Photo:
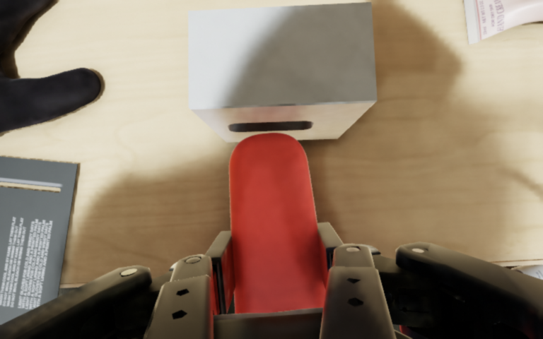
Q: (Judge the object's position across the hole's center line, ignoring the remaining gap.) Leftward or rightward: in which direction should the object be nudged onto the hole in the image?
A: Rightward
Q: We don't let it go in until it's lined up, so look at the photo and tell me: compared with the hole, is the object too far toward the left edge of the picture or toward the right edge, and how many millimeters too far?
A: Toward the left edge, 2 mm
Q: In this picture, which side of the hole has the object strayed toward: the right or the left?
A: It has strayed toward the left.
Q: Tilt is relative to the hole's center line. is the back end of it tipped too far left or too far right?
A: right
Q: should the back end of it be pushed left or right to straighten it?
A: left
